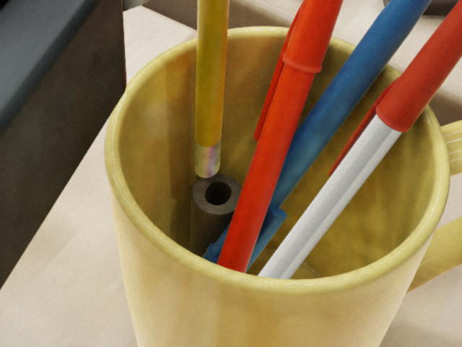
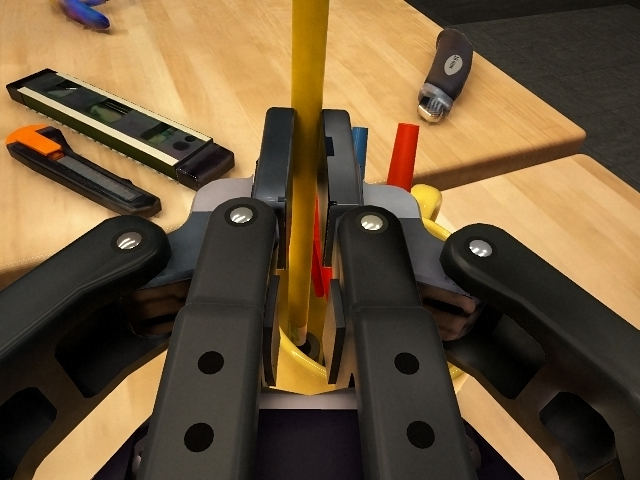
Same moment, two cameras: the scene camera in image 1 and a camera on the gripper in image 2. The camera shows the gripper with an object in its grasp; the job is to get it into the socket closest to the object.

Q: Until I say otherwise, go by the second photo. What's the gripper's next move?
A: Move the object 2 mm right and 3 mm away from the camera. Then slide it straight in.
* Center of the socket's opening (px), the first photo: (218, 193)
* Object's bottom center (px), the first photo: (207, 169)
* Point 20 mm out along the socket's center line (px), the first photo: (221, 152)
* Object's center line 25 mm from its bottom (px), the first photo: (209, 111)
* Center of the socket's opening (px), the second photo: (301, 346)
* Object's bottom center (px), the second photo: (296, 338)
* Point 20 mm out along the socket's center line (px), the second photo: (303, 321)
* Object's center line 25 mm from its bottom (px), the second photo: (298, 304)
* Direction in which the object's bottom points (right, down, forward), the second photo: [-0.06, 0.68, 0.73]
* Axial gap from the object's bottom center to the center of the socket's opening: 12 mm
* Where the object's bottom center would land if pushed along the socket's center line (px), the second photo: (296, 352)
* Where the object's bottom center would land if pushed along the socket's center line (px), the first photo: (205, 192)
